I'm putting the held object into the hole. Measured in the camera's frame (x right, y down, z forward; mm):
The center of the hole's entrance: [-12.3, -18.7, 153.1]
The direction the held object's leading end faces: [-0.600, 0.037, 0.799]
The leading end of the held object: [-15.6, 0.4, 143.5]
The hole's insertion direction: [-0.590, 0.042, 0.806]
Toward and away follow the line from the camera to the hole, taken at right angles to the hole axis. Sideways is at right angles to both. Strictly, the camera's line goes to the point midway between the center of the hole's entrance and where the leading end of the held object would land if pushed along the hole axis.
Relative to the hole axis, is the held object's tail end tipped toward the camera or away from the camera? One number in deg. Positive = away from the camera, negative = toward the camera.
0.7
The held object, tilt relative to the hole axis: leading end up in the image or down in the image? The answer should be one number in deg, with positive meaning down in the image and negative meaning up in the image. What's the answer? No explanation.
-0.5
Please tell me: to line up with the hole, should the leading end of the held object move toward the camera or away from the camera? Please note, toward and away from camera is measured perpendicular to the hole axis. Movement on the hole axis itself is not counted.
Away
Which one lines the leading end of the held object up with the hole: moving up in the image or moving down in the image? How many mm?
17 mm up
